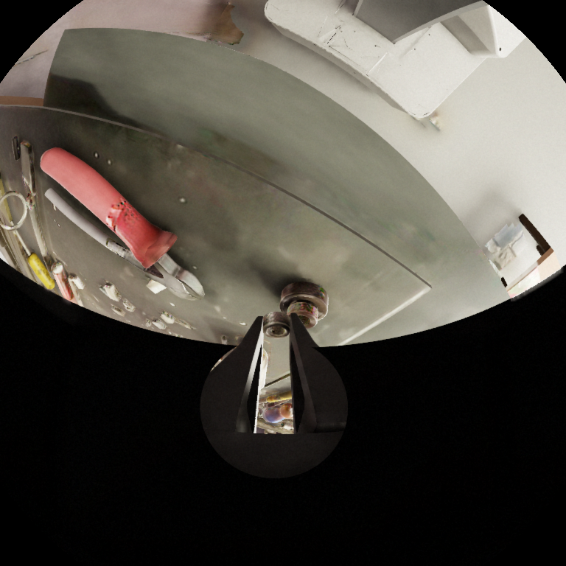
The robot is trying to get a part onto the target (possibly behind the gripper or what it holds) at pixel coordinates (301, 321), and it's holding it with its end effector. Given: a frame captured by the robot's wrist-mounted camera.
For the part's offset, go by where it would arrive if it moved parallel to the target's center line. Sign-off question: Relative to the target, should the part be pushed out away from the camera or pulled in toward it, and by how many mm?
Out away from the camera, 5 mm
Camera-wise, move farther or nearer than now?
Farther
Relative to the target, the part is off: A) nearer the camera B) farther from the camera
A
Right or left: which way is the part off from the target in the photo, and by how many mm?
Left, 15 mm
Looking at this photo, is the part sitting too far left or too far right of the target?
It's sitting too far left.
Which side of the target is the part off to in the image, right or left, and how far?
Left, 15 mm
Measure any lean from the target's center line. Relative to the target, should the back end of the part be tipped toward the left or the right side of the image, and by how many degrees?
Toward the left side, 9.1 degrees
